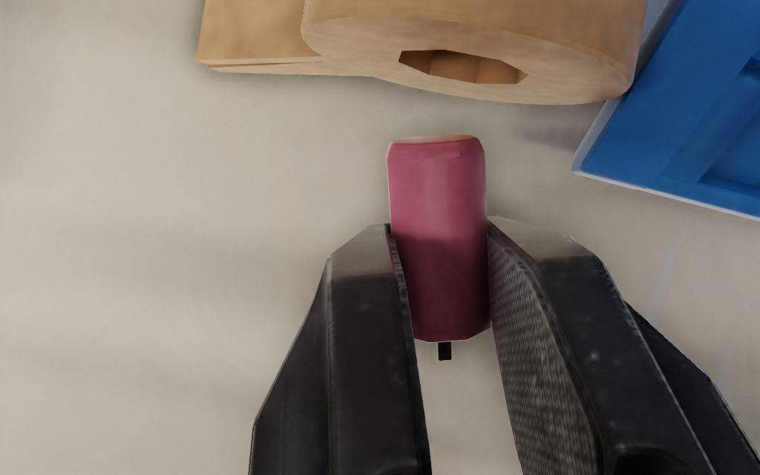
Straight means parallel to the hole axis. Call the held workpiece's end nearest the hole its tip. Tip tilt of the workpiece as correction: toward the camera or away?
As correction, the tip should be tilted 11.3° away from the camera.
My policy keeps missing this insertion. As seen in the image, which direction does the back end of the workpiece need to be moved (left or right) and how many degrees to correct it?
Left, 13.0 degrees
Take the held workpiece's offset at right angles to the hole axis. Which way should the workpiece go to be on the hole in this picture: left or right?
right
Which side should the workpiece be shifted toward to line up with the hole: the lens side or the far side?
the lens side
